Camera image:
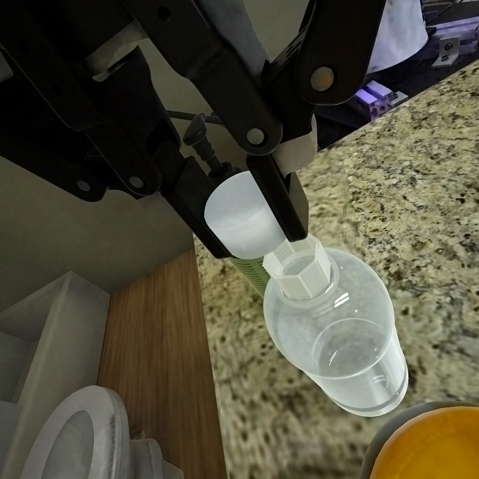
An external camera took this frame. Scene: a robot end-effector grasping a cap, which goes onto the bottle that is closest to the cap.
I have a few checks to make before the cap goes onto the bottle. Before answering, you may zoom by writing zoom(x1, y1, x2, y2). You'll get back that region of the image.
zoom(170, 180, 330, 340)
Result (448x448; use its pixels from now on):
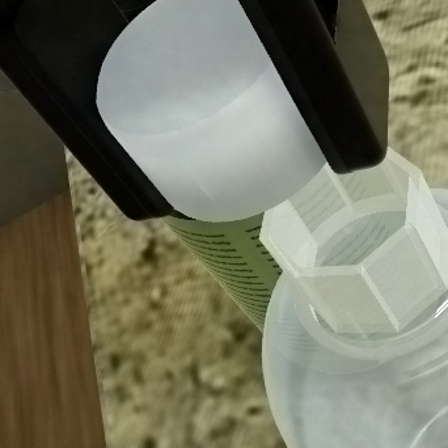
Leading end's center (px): (247, 137)
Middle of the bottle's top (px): (337, 205)
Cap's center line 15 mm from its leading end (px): (198, 65)
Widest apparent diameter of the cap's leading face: 206 px
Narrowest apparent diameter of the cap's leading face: 136 px
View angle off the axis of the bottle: 41 degrees
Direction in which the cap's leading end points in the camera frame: [0.47, 0.59, 0.66]
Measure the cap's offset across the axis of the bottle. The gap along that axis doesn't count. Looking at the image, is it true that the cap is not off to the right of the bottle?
Yes
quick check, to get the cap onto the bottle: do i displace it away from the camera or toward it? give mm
toward the camera, 12.3 mm
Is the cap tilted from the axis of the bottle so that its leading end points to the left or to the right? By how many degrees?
0 degrees
